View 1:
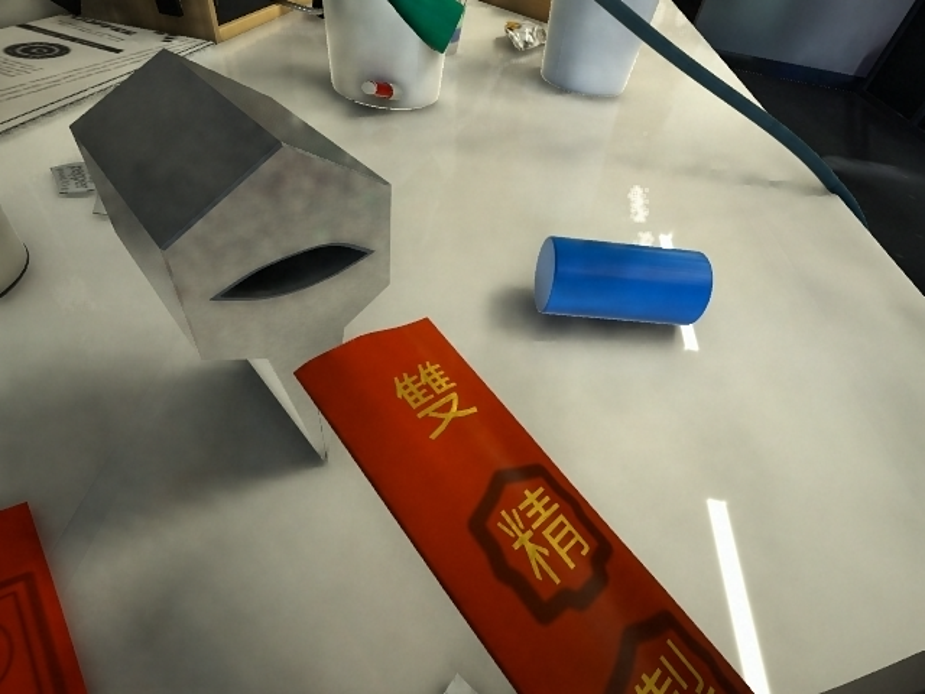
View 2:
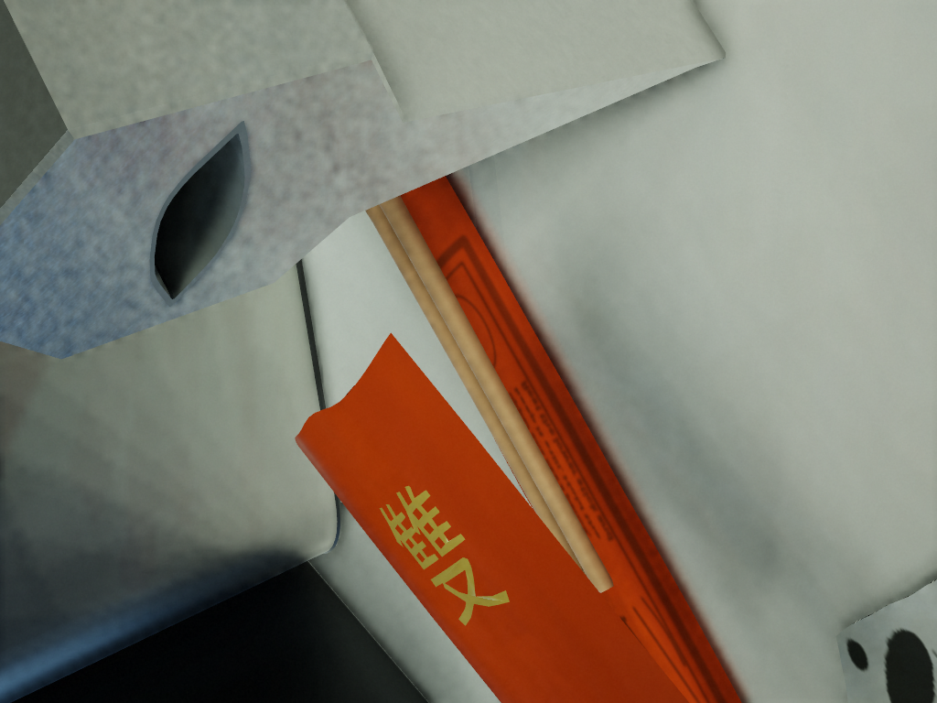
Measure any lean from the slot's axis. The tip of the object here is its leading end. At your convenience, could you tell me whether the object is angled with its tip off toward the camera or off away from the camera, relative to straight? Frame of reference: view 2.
Toward

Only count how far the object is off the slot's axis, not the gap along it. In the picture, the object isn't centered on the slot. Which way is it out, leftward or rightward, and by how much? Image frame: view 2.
Rightward, 3.9 mm

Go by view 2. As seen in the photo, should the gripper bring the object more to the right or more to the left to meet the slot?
It should bring it more to the left.

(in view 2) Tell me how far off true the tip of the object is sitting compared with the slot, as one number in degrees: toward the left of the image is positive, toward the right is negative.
11°

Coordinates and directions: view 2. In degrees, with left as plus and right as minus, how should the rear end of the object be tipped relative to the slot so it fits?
+11°

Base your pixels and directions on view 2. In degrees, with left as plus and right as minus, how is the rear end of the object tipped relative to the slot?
-11°
